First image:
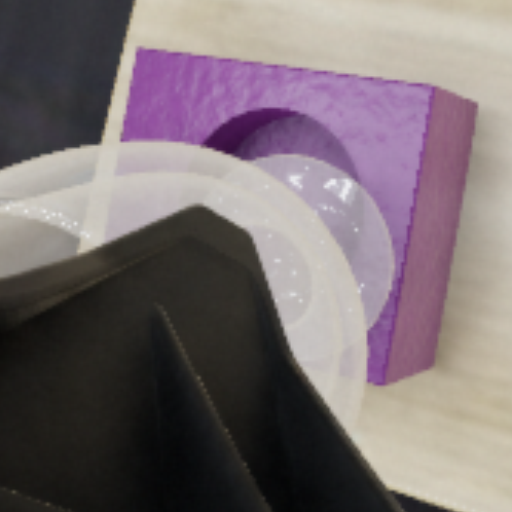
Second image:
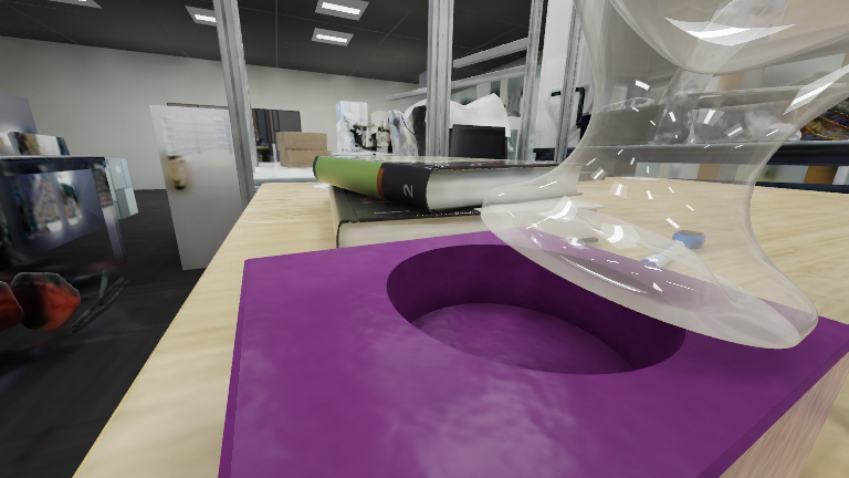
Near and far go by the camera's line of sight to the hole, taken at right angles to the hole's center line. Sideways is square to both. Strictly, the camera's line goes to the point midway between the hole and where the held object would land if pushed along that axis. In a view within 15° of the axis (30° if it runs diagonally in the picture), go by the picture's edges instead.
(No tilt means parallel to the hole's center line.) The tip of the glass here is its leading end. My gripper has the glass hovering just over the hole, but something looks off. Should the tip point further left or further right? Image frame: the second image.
Further right.
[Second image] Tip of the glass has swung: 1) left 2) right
1
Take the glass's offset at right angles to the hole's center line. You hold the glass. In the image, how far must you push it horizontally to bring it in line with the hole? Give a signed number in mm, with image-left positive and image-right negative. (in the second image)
+17.3 mm
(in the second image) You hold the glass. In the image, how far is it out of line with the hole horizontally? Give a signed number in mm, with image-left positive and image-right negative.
-17.3 mm
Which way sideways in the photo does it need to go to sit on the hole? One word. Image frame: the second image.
left
